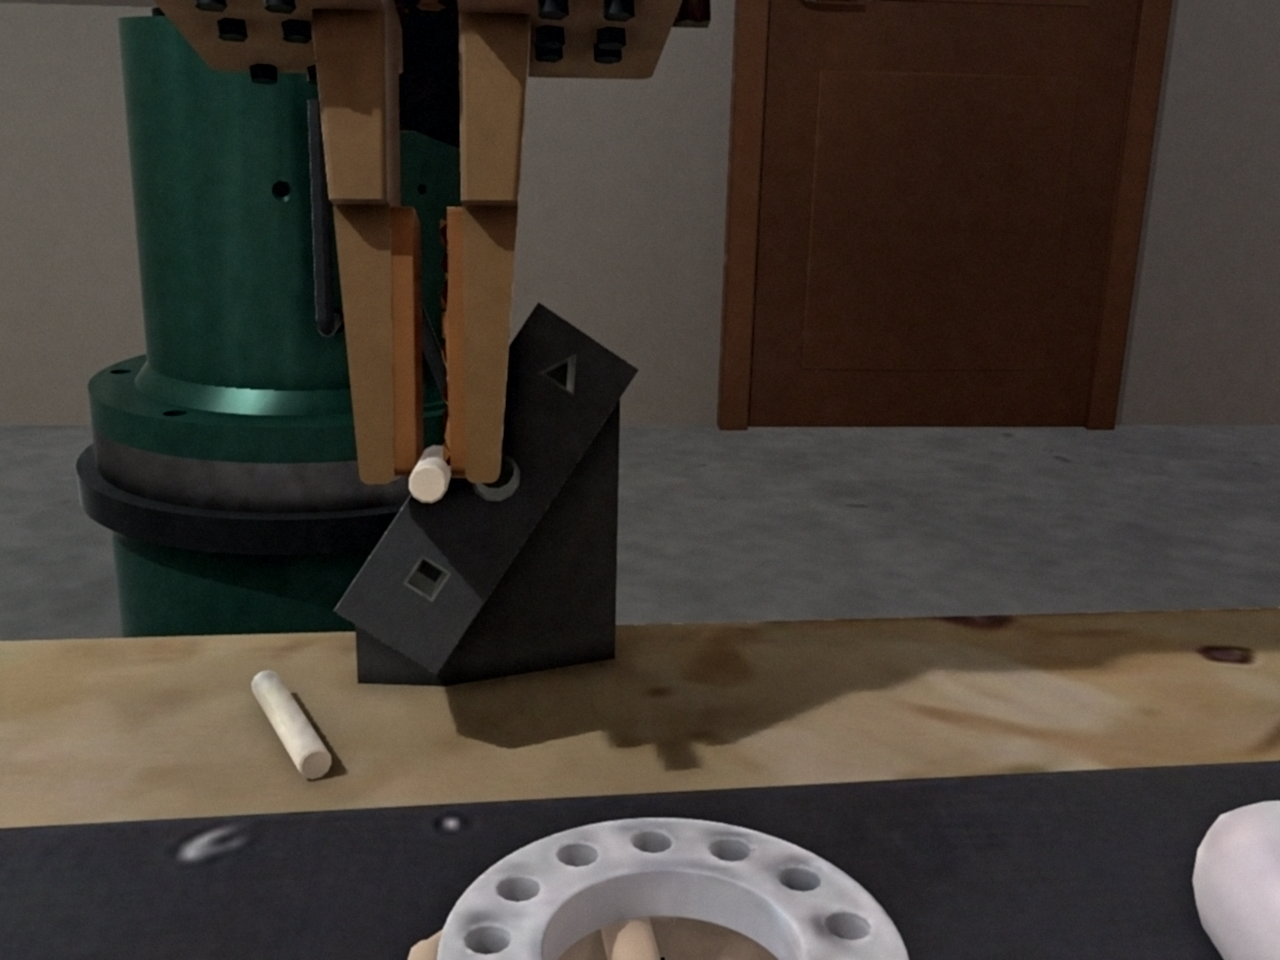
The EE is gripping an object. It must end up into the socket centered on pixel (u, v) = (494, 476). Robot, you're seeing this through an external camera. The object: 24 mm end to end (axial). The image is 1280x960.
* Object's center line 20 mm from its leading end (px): (429, 480)
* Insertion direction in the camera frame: [-0.11, -0.08, 0.99]
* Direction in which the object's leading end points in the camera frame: [-0.11, -0.13, 0.99]
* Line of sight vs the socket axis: 5 deg
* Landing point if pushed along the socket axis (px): (437, 461)
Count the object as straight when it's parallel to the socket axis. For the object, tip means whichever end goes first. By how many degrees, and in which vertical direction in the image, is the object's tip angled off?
3° up
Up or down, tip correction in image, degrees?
Down 3°
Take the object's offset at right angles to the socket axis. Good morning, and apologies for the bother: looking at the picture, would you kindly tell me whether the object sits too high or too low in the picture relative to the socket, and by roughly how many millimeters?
Too high, by 2.2 mm
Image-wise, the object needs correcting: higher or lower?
Lower
